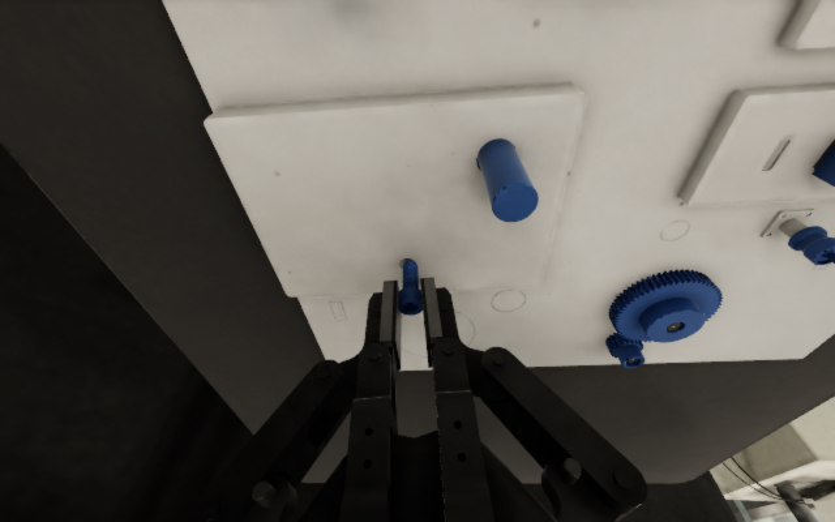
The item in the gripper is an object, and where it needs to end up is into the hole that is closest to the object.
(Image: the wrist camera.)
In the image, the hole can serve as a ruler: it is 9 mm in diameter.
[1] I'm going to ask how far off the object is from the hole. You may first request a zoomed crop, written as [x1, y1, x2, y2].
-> [320, 220, 460, 360]
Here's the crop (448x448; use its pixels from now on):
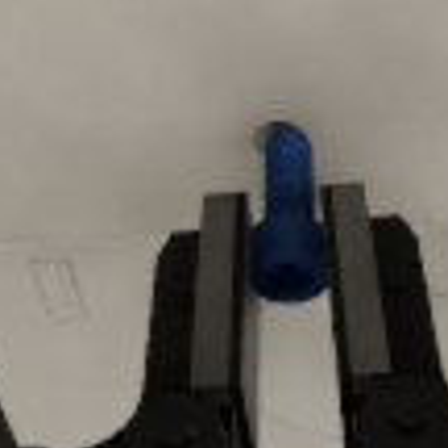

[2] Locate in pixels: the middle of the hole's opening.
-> [279, 141]

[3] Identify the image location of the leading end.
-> [288, 146]

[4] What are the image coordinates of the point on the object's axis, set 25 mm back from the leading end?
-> [289, 263]

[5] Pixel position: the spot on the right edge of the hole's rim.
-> [305, 142]

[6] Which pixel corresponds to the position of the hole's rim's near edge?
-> [279, 122]

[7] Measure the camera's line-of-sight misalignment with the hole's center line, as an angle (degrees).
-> 43°

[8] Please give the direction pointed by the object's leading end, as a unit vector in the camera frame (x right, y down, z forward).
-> [-0.02, -0.70, 0.72]

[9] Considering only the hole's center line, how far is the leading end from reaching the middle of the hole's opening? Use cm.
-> 0.34 cm

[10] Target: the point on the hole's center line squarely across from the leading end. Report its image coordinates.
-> [278, 155]

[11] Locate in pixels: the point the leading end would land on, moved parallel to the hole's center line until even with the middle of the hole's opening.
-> [289, 132]

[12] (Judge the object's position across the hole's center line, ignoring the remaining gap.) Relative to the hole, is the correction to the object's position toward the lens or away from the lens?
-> Away from the lens

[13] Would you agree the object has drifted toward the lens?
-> Yes

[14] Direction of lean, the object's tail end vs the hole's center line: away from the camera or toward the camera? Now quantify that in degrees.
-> away, 2°

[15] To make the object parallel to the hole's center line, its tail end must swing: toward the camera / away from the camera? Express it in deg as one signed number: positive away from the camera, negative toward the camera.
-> -2
